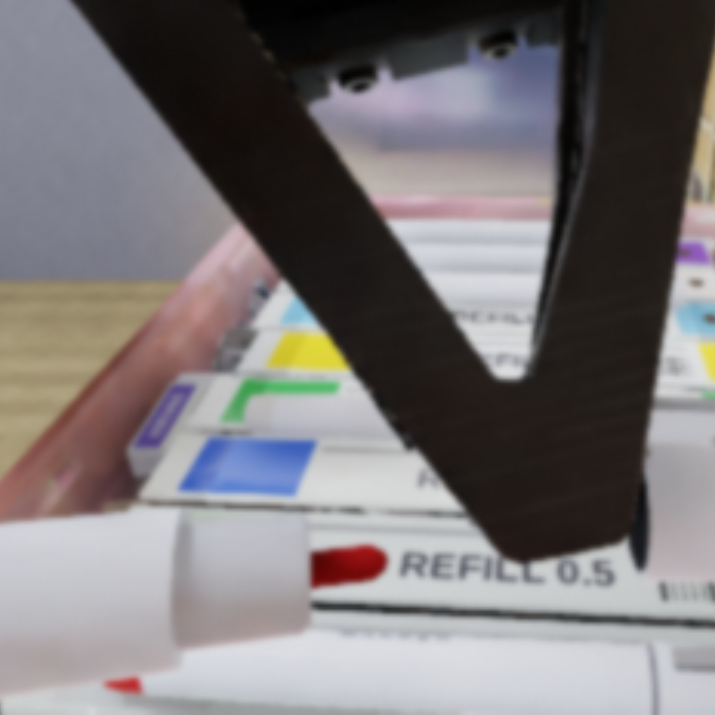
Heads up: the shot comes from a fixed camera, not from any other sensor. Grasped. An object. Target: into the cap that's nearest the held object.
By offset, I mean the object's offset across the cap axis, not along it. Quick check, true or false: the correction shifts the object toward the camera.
False
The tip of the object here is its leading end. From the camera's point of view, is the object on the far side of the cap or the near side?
The near side
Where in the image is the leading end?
(388, 560)
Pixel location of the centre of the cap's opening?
(636, 509)
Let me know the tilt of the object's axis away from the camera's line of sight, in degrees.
83°
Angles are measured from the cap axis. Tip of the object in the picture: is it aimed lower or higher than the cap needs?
higher
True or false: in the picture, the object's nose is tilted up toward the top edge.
True
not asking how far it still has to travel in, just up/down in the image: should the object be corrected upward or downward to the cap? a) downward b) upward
b
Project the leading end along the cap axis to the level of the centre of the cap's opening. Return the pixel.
(645, 562)
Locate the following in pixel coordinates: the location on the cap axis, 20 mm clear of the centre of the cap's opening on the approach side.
(435, 508)
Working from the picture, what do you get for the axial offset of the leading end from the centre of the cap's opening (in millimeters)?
24 mm
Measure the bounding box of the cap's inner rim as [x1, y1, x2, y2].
[625, 450, 649, 572]
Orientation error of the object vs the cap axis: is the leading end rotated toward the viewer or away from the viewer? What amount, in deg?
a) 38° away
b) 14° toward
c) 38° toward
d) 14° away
d
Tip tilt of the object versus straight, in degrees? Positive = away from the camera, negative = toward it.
+14°
